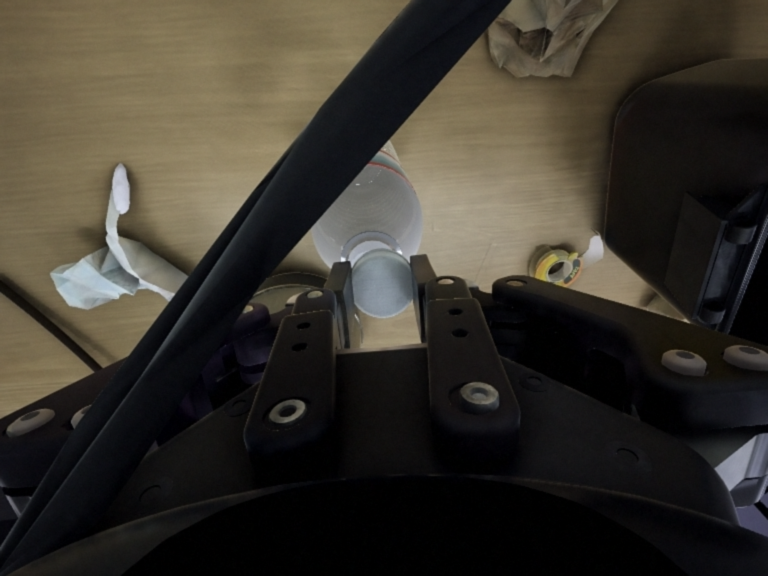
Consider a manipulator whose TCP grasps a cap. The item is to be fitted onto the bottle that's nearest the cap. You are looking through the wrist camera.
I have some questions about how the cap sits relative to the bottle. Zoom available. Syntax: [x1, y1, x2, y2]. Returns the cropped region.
[330, 230, 430, 330]
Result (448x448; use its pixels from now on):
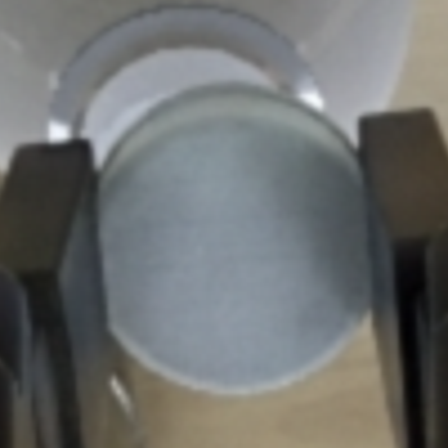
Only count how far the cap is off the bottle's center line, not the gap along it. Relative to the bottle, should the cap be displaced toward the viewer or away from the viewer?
Toward the viewer
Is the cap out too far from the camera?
Yes
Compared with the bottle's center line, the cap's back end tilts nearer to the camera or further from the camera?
Nearer
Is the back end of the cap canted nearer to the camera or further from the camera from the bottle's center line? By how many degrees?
Nearer, 15 deg
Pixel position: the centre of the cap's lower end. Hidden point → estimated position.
x=233, y=222
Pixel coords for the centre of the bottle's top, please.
x=194, y=188
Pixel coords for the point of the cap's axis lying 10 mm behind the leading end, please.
x=234, y=256
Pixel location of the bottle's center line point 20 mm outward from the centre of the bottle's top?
x=209, y=306
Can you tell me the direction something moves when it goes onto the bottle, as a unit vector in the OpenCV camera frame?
[-0.09, -0.56, 0.82]
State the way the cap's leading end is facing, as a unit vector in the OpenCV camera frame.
[-0.02, -0.34, 0.94]
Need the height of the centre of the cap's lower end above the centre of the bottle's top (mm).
5 mm
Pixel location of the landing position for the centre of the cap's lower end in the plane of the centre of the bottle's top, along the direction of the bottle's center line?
x=228, y=193
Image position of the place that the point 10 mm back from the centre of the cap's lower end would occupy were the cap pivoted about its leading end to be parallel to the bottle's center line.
x=242, y=281
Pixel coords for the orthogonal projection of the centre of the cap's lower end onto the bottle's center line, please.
x=197, y=217
